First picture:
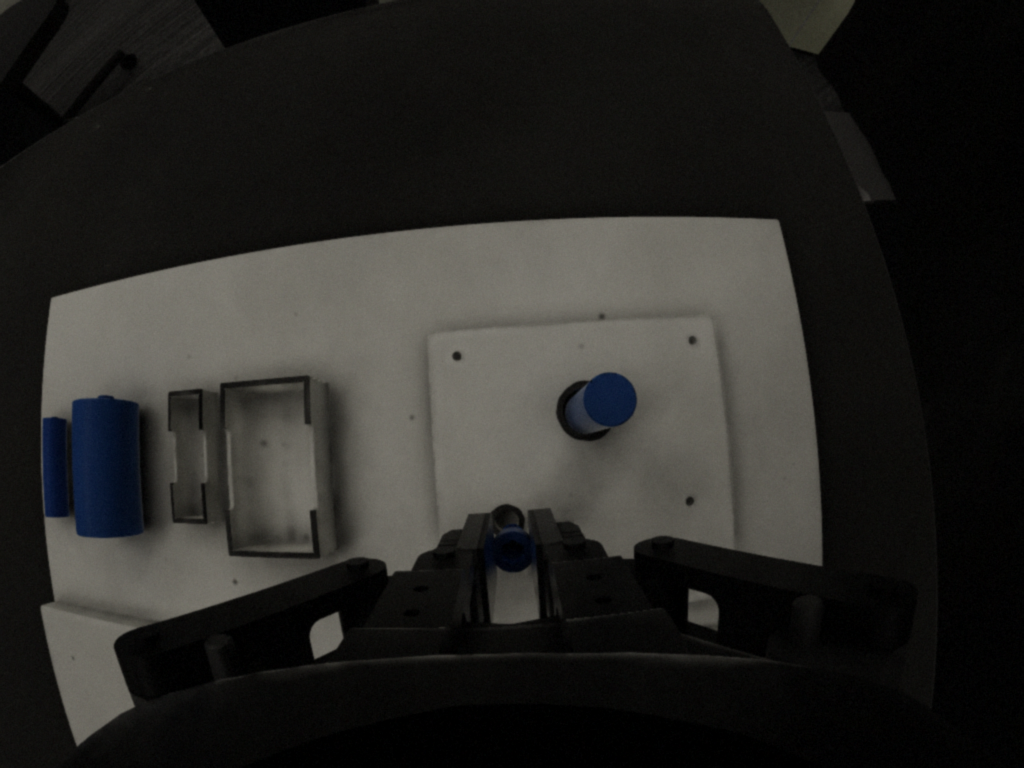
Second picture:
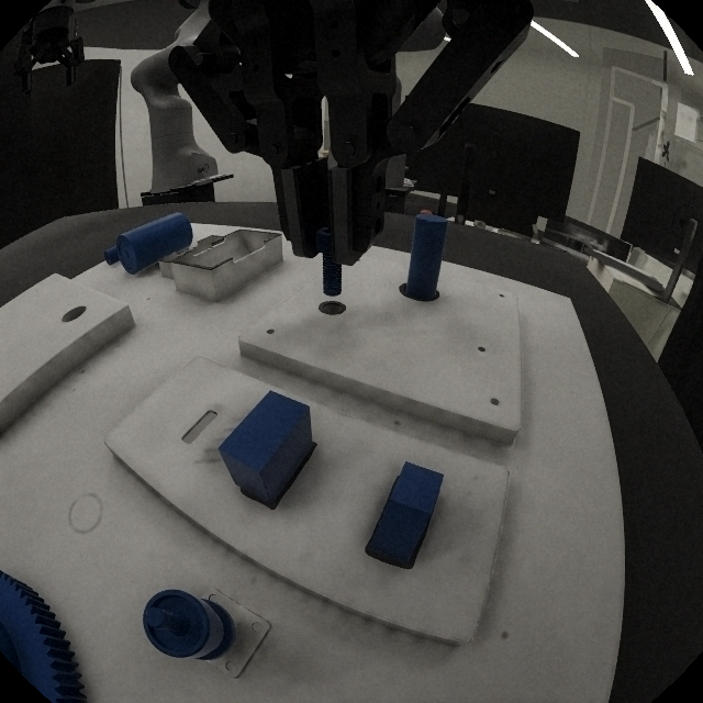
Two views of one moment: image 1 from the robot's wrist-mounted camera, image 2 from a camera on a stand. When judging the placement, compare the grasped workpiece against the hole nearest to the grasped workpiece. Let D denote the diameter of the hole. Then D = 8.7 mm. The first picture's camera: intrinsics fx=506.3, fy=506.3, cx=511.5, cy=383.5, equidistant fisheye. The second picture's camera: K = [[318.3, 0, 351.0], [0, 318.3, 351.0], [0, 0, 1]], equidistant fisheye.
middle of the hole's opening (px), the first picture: (506, 521)
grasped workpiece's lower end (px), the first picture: (512, 535)
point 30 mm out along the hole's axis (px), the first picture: (506, 534)
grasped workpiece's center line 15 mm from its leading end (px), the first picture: (512, 543)
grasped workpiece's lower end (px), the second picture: (332, 292)
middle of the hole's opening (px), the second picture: (332, 307)
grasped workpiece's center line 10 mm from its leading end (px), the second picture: (332, 271)
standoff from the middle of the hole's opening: 9.8 mm
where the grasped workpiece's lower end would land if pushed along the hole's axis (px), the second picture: (332, 311)
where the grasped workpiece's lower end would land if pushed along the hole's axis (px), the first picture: (512, 530)
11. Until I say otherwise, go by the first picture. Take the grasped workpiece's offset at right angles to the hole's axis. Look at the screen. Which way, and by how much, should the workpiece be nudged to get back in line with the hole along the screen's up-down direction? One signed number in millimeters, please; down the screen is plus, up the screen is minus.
-3.4 mm
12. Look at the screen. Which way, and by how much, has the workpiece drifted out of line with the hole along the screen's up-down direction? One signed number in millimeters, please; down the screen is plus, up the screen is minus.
+3.4 mm
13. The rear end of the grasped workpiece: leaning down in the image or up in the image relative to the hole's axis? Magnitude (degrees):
1 degree down
